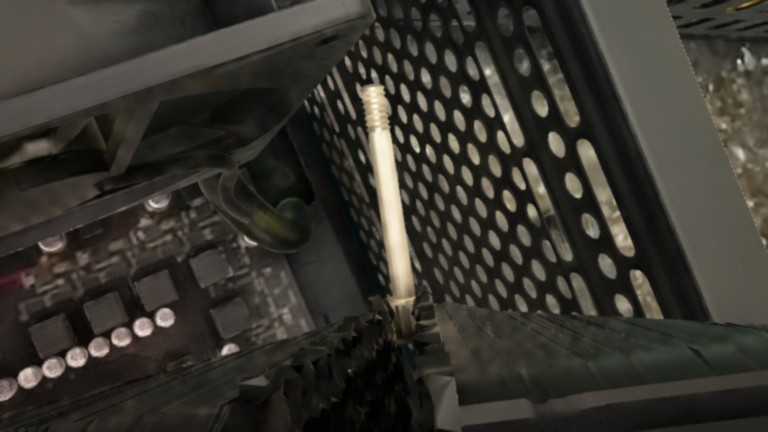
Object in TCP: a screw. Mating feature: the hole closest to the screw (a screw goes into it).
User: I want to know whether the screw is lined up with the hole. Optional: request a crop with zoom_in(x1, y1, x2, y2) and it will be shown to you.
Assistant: zoom_in(140, 0, 540, 400)
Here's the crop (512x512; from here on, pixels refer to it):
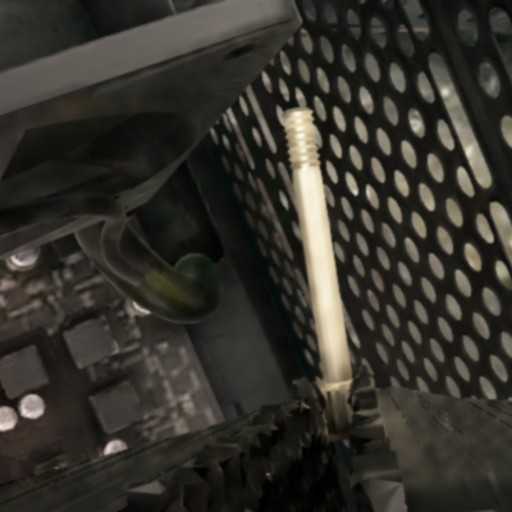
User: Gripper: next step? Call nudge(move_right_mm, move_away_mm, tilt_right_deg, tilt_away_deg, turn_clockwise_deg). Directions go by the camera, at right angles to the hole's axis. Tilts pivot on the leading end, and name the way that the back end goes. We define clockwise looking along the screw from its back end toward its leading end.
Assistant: nudge(-3.2, 1.5, 14, 1, 0)
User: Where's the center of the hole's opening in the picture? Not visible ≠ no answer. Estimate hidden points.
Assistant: (240, 51)
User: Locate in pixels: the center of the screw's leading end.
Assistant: (296, 109)
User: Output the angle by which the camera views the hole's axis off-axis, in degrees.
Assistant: 79
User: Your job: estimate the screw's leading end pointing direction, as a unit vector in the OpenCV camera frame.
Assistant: [-0.15, -0.99, -0.03]
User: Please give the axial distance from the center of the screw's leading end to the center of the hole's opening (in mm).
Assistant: 8.4
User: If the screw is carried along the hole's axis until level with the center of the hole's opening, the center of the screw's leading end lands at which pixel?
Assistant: (266, 37)
